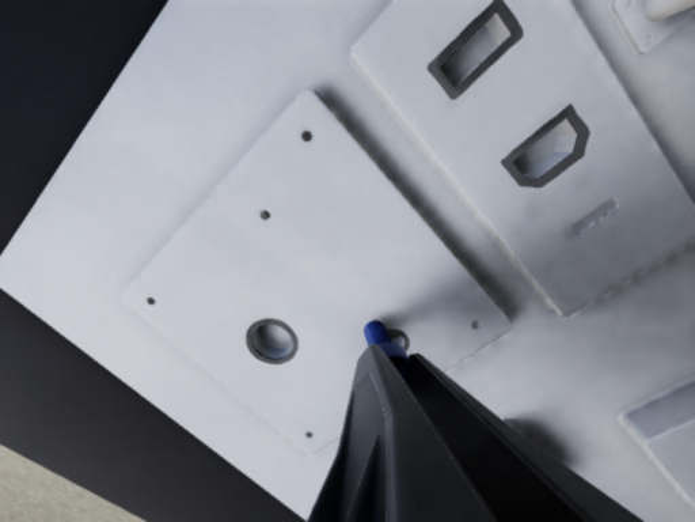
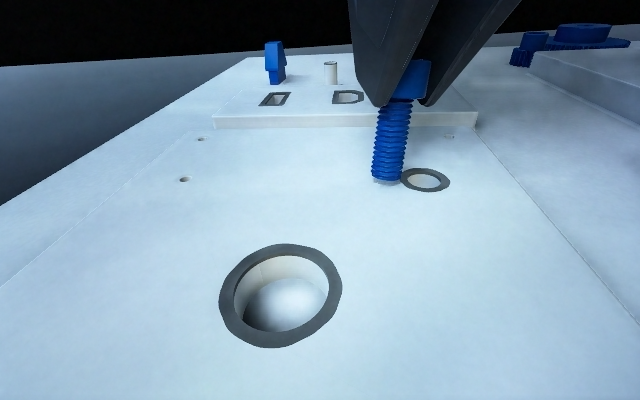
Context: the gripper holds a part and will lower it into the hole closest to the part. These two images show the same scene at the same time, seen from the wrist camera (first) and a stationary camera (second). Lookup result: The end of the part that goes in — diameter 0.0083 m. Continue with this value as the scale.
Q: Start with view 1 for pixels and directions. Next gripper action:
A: Swing the part's tail end 11.7° left and 3.6° farther from the camera, pivoting on its leading end. Shift the part 7.1 mm right and 7.7 mm farther from the camera. Then push it straight in.
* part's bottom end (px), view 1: (374,329)
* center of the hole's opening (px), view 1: (393,343)
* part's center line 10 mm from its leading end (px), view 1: (379,342)
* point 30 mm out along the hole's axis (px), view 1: (398,401)
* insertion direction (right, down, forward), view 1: [0.08, -0.35, 0.93]
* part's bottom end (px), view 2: (385,175)
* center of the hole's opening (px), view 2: (423,179)
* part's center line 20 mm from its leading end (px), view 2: (396,97)
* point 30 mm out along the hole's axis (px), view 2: (445,58)
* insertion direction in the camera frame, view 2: [0.05, 0.81, 0.58]
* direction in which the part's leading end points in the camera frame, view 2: [-0.04, 0.91, 0.41]
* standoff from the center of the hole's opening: 1.7 mm
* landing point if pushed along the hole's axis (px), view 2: (385,180)
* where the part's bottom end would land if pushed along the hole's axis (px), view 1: (374,326)
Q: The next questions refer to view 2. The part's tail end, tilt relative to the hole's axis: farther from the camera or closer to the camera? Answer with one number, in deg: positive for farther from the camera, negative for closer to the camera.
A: +12.0
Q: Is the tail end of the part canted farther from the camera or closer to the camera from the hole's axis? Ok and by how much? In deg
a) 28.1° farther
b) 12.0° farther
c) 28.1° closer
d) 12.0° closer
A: b
